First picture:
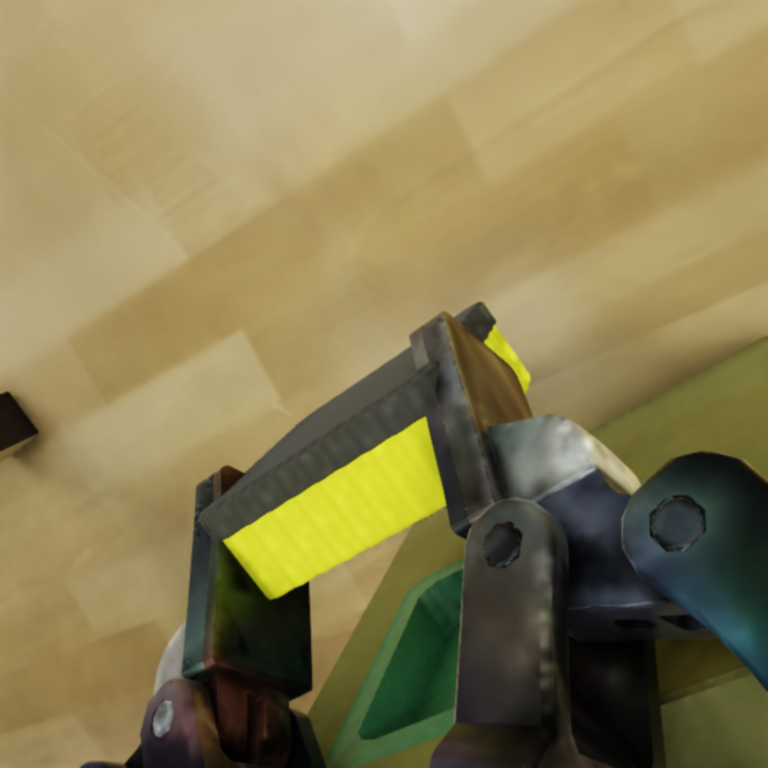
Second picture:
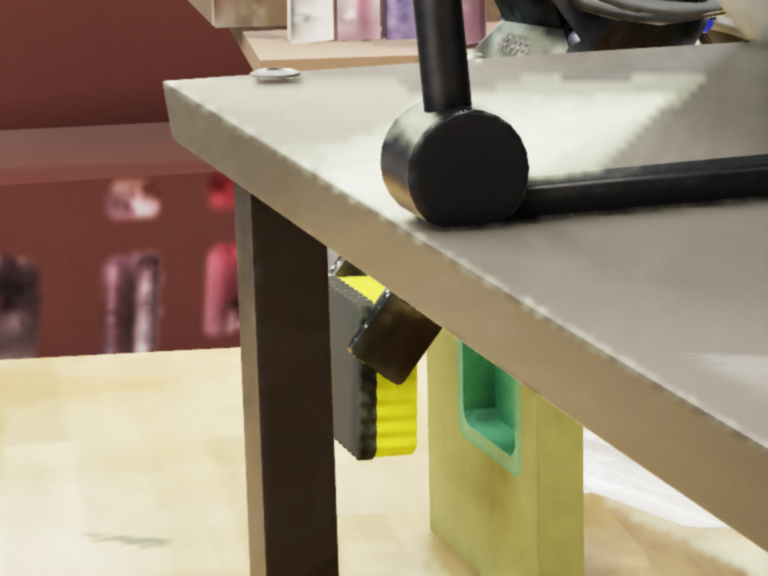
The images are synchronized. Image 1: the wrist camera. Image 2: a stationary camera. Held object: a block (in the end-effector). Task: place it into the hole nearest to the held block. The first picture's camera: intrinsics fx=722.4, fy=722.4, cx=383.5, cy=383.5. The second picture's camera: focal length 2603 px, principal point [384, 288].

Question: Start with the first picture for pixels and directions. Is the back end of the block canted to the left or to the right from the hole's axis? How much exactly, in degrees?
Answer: Left, 1°

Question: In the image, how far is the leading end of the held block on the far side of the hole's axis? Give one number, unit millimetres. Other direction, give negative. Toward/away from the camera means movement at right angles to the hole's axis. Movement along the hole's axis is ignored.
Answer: -2.7

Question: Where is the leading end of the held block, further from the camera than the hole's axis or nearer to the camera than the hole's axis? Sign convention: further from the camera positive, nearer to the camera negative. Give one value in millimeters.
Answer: -2.7

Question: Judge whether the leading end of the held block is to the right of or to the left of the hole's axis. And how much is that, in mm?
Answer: Right, 0.5 mm

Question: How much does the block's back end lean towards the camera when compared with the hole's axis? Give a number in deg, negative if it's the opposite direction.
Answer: 1

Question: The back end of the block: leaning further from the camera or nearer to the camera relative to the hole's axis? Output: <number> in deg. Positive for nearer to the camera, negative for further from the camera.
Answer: 1
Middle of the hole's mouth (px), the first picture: [495, 609]
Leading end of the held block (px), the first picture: [408, 482]
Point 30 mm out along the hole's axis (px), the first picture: [408, 486]
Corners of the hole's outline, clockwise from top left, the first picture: [422, 588], [617, 492], [615, 643], [350, 748]
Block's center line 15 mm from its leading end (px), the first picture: [361, 418]
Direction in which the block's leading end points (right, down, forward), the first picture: [0.58, 0.81, 0.09]
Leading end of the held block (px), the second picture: [395, 363]
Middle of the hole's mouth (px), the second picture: [487, 362]
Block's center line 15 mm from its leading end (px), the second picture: [350, 366]
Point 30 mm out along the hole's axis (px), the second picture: [399, 370]
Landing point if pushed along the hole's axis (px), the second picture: [485, 355]
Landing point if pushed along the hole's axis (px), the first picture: [501, 612]

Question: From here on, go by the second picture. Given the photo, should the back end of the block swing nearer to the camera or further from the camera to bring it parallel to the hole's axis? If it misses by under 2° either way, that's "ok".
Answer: ok
